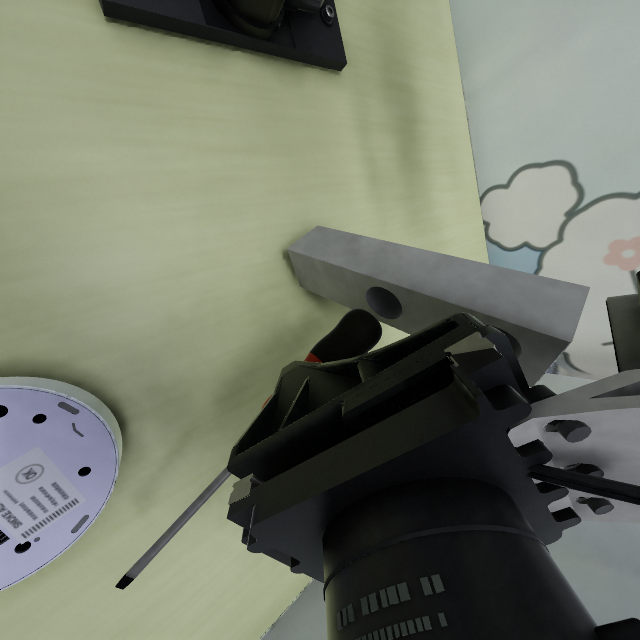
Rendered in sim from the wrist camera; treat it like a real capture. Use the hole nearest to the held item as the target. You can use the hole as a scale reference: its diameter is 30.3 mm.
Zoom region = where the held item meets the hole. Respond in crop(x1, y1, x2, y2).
crop(320, 260, 430, 370)
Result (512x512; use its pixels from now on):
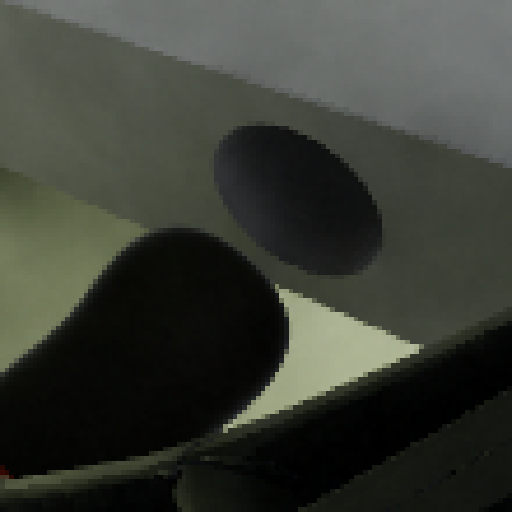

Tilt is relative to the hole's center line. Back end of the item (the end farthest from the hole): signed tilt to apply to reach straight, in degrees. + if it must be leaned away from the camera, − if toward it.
-11°

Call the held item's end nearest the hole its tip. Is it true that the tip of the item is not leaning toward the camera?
No

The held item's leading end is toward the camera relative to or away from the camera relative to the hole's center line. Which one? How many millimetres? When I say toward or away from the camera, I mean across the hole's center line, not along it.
away, 0.1 mm

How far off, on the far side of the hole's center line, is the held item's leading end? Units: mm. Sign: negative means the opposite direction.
0.1

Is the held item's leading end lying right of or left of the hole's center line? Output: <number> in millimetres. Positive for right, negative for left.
0.3

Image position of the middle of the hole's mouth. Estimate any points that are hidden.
(294, 202)

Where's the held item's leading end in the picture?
(237, 270)

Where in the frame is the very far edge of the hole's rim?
(258, 244)

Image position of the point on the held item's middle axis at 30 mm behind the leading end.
(105, 411)

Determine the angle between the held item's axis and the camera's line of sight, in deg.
69 degrees

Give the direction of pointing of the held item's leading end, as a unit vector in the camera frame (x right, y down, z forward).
[0.69, -0.69, 0.23]

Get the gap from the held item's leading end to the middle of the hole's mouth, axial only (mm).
16.3 mm

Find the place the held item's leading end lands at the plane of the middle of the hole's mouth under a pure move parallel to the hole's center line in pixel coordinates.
(295, 204)

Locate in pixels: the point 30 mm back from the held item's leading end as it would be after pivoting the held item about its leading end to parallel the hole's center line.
(118, 406)
